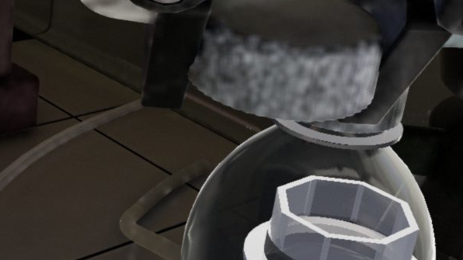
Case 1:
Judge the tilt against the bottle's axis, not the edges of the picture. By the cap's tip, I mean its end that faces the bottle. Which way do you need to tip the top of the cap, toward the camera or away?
away
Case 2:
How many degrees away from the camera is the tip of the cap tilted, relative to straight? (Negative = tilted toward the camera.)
3.3°
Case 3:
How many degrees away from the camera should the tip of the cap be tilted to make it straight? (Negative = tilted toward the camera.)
-3.3°
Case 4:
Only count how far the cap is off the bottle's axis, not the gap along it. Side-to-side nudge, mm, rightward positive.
15 mm
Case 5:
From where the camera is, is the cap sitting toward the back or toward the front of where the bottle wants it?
front
